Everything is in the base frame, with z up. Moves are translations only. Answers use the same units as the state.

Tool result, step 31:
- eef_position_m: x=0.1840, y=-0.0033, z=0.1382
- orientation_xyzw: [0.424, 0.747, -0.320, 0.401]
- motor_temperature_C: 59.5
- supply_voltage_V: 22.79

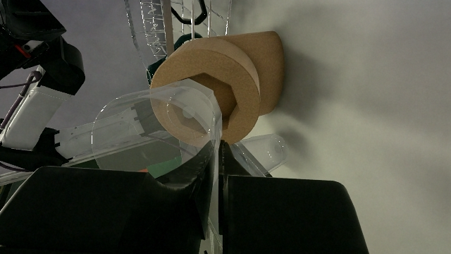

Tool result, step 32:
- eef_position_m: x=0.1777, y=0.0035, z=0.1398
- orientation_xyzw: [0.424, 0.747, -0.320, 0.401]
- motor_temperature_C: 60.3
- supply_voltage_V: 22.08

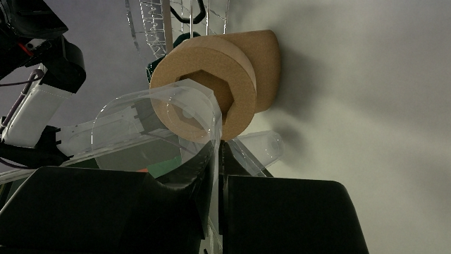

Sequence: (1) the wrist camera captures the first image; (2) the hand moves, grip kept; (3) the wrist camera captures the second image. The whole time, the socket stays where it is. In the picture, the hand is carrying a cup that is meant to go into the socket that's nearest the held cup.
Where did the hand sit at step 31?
x=0.1840, y=-0.0033, z=0.1382
